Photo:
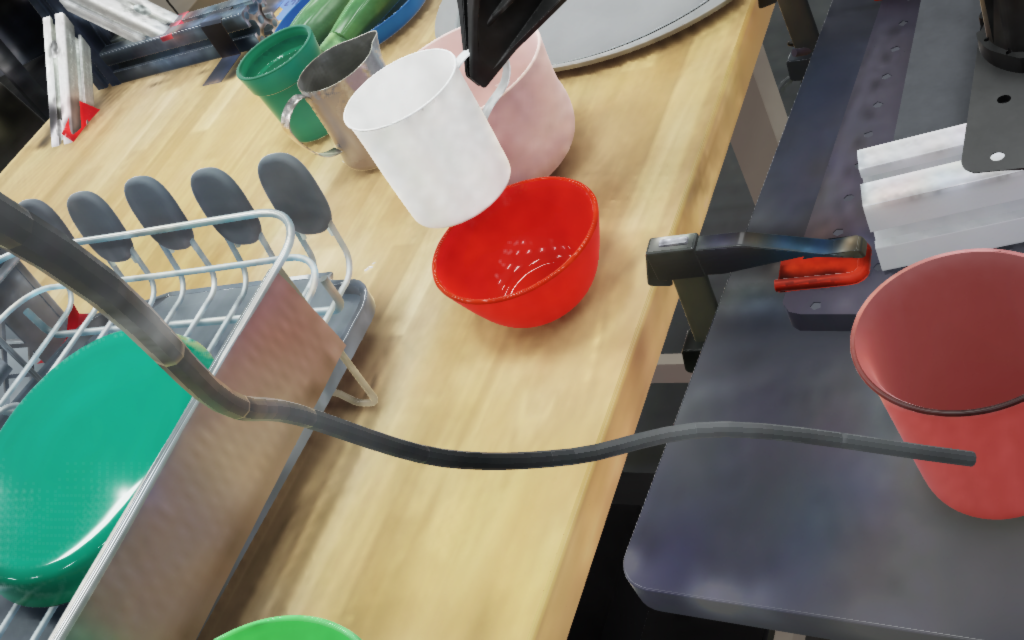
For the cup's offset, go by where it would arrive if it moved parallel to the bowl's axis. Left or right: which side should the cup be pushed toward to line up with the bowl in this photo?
right
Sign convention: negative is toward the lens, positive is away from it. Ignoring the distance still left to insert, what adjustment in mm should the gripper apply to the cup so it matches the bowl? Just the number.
-29
